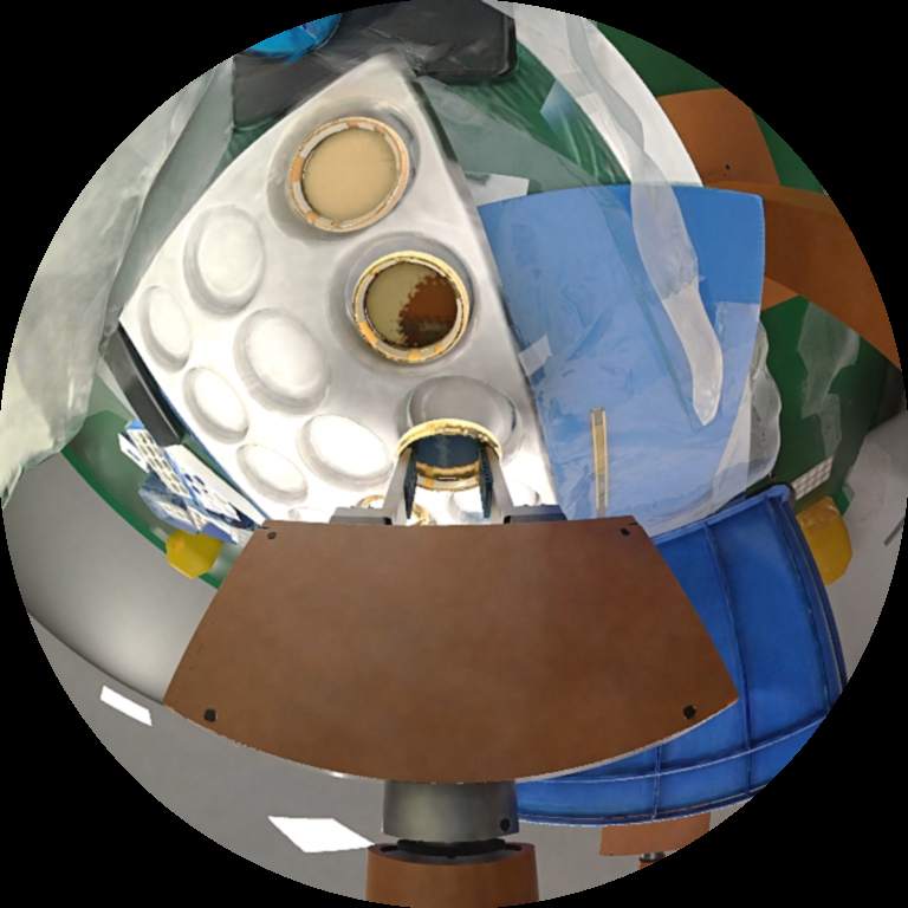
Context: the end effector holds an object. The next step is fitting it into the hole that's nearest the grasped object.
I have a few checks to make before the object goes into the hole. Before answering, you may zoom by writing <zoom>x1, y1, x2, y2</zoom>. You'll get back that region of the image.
<zoom>330, 320, 570, 560</zoom>
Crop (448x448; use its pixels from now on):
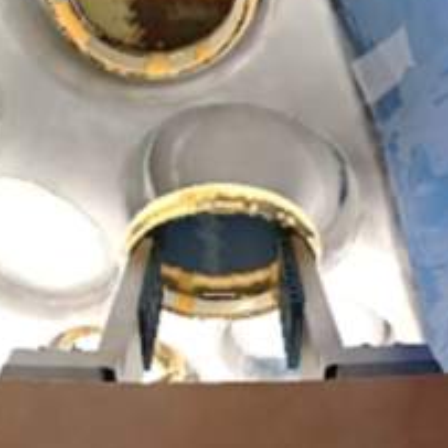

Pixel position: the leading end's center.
(221, 246)

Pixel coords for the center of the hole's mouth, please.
(240, 210)

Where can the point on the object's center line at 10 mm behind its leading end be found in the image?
(221, 270)

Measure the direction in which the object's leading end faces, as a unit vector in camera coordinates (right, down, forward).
[-0.02, -0.80, 0.60]

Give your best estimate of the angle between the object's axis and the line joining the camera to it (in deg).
53 deg

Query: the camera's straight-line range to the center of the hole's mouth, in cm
20.7 cm

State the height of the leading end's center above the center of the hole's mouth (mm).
13.2 mm

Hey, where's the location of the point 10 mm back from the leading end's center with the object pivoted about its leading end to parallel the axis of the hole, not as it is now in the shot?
(217, 267)

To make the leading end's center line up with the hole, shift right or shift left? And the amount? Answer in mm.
right, 4.5 mm

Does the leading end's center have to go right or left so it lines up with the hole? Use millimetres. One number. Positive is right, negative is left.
+4.5

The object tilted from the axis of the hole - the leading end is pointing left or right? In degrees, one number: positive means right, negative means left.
-8

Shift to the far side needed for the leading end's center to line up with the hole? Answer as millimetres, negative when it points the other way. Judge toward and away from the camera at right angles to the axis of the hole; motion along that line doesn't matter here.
-6.1

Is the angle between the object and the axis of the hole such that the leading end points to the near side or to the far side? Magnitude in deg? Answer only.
near side, 9 deg
